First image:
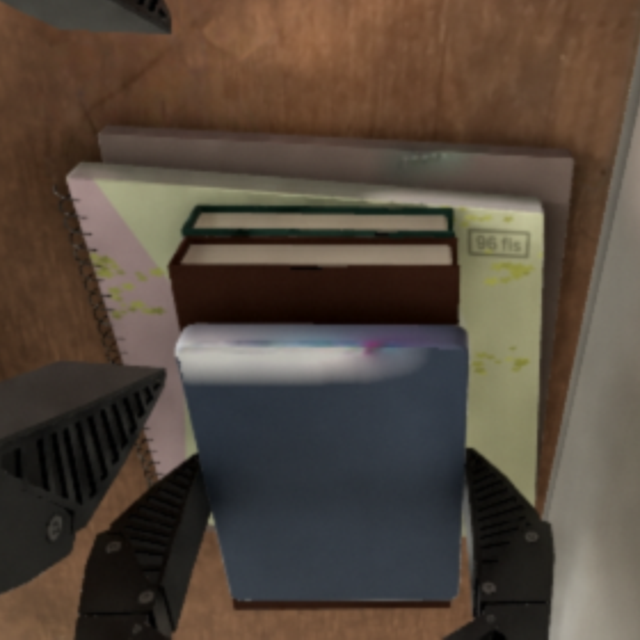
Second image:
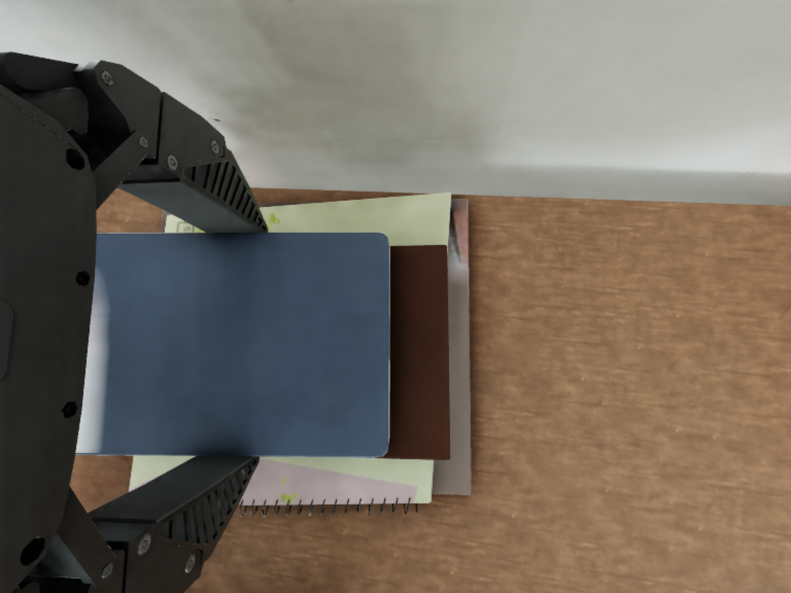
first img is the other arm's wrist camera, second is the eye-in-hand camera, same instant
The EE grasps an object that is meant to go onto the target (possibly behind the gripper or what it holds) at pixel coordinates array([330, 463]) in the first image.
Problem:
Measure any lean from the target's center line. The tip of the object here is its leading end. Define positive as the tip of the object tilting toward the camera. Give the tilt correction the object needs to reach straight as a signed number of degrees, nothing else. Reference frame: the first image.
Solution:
-4
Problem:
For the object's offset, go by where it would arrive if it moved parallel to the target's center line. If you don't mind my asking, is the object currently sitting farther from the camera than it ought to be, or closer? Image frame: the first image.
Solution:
closer
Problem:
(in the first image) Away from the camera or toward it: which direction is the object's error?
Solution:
Toward the camera.
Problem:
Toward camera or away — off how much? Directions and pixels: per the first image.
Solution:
7.5 mm toward the camera.
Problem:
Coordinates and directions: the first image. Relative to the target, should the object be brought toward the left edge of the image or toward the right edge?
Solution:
It should be brought toward the left edge.
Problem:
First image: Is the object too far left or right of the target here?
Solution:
right
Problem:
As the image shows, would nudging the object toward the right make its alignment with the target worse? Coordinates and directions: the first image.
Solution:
Yes
